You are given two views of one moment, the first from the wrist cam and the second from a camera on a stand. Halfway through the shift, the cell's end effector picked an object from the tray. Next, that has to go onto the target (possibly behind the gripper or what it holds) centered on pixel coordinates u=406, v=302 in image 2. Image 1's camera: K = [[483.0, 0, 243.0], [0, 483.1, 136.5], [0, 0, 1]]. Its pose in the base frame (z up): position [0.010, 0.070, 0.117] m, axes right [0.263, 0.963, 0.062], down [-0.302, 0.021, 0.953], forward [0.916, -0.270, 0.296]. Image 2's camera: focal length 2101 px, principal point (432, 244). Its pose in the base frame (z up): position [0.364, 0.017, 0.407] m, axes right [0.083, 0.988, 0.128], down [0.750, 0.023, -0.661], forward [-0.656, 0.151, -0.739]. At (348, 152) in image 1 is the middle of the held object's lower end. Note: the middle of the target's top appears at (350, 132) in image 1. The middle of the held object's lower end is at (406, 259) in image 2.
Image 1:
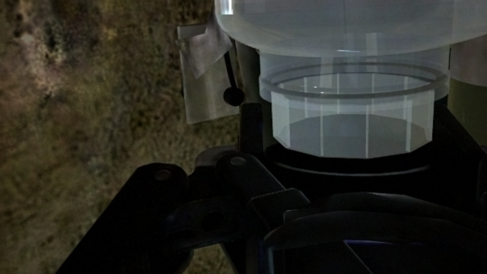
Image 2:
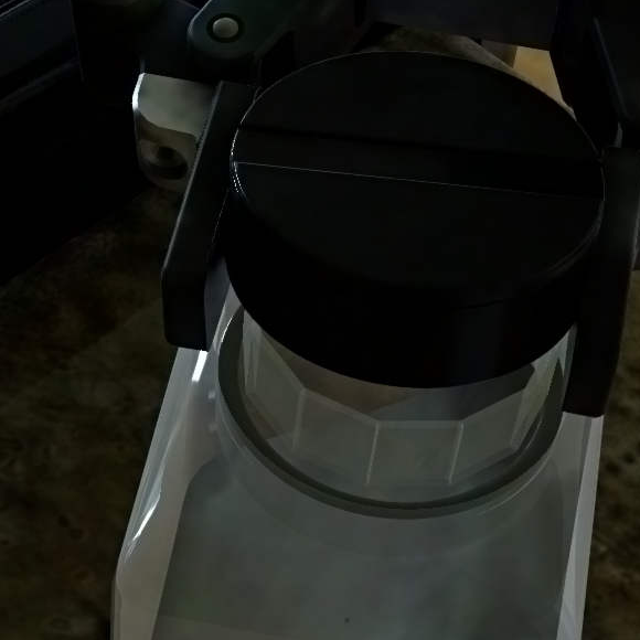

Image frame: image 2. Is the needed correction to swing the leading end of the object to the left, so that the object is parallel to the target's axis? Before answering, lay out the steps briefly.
Leading end at (406, 259)
10 mm back along its center line: (413, 209)
If it were straight, that would be at (414, 215)
The difference has a component of 2.1 px to the left
At about 6.73 px/mm, that's 2.1 / 6.73 = 0.3 mm
Its rear end leans asin(0.3 / 10) = 2° that way, so its leading end points to the right
So: Yes
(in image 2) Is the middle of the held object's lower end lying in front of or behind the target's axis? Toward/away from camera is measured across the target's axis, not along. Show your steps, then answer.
Image 2: leading end at (406, 259), target at (406, 302)
Image 1: leading end at (348, 152), target at (350, 132)
Let g be the gap along the axis, d the offset away from image 2's camera, and s the offset to the right in image 2
s ≈ -1.1 mm
In image 2 it looks 6.5 mm out along the axis: 0.65 g + 0.76 d = 6.5
In image 1 it looks 6.3 mm out along the axis: 0.96 g + 0.29 d - 0.05 s = 6.3
Solving: g = 5.3 mm, d = 4.0 mm
So: Behind
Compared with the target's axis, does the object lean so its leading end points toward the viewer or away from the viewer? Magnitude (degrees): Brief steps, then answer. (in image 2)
Leading end at (406, 259)
10 mm back along its center line: (413, 209)
If it were straight, that would be at (414, 215)
The difference has a component of 5.4 px away from the viewer
At about 4.92 px/mm, that's 5.4 / 4.92 = 1.1 mm
Its rear end leans asin(1.1 / 10) = 6° that way, so its leading end points toward the viewer
So: Toward, 6 deg
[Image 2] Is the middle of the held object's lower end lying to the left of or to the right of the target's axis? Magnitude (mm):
Left, 1.1 mm
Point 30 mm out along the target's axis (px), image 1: (350, 217)
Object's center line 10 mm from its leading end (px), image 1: (348, 183)
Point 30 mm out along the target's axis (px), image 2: (431, 167)
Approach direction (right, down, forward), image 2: [-0.13, 0.66, 0.74]
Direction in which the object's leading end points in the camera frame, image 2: [-0.11, 0.74, 0.66]
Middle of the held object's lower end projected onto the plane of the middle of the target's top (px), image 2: (402, 282)
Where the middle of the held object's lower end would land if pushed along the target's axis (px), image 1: (348, 136)
